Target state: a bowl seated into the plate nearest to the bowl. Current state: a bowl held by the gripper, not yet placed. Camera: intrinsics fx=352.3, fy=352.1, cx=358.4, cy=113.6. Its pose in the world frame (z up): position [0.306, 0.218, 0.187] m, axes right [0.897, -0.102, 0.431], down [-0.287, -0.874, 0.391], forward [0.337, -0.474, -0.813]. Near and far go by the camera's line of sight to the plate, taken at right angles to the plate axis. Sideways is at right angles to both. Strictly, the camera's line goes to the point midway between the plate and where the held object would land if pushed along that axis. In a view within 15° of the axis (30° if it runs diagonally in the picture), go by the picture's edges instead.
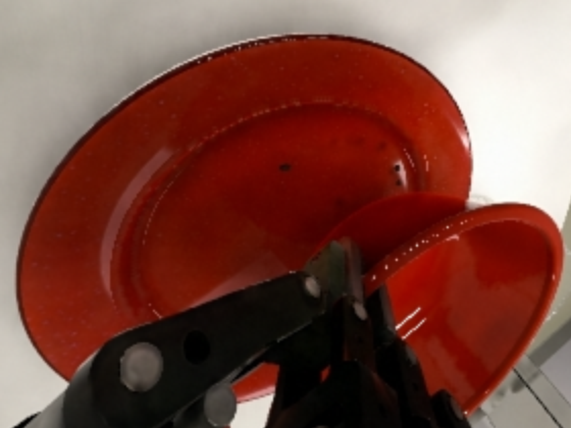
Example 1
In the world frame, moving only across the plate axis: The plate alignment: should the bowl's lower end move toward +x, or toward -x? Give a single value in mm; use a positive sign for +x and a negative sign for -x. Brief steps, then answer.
Move to the right ≈ -24.1 mm, along [0.97, 0.24, 0.00]
Move away from the viewer ≈ -14.7 mm, along [0.24, -0.97, 0.00]
x: -24.1 × 0.97 + -14.7 × 0.24 = -26.9 mm
So: -26.9

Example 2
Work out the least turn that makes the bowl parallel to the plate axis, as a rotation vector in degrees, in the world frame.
[1, -1, 0]

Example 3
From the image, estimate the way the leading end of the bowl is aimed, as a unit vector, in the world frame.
[-0.03, -0.02, -1.00]

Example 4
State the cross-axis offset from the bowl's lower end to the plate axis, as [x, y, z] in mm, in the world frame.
[-26.9, 8.6, 0.0]

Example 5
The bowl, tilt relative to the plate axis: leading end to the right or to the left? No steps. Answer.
Left

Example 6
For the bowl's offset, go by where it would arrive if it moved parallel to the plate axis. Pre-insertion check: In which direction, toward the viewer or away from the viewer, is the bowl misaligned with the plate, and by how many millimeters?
Away from the viewer, 14.7 mm

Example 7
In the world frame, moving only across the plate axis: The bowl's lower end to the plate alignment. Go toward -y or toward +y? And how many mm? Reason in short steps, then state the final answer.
Move to the right ≈ -24.1 mm, along [0.97, 0.24, 0.00]
Move away from the viewer ≈ -14.7 mm, along [0.24, -0.97, 0.00]
y: -24.1 × 0.24 + -14.7 × -0.97 = 8.5 mm
So: 8.5 mm +y
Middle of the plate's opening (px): [321, 245]
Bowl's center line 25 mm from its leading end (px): [401, 297]
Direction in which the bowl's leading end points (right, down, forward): [-0.45, -0.36, 0.82]
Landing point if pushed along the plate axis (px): [361, 237]
